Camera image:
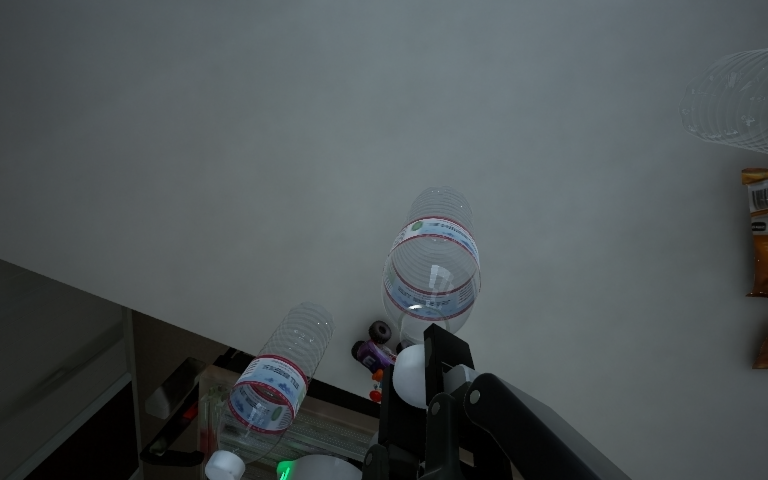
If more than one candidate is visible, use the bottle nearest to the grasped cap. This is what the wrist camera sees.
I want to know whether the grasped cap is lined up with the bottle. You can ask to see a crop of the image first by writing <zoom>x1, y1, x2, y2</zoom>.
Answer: <zoom>370, 280, 480, 390</zoom>
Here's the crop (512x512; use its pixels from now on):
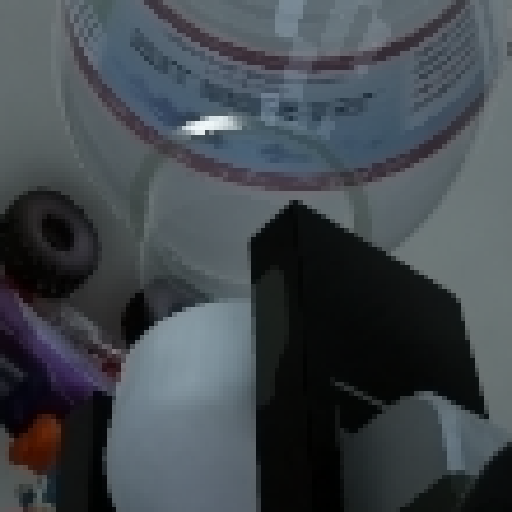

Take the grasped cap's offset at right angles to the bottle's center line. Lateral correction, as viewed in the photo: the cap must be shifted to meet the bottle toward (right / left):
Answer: Left

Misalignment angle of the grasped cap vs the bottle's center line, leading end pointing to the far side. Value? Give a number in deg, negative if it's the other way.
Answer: 1

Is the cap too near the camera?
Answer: No

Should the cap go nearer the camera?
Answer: Yes
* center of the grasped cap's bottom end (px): (258, 410)
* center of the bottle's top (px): (240, 280)
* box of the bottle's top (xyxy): [138, 196, 344, 360]
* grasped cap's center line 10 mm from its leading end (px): (248, 487)
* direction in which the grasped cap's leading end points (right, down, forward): [0.20, -0.39, 0.90]
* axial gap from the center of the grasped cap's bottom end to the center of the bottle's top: 15.2 mm
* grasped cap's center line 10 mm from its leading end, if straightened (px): (249, 489)
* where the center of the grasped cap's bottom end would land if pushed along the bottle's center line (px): (269, 305)
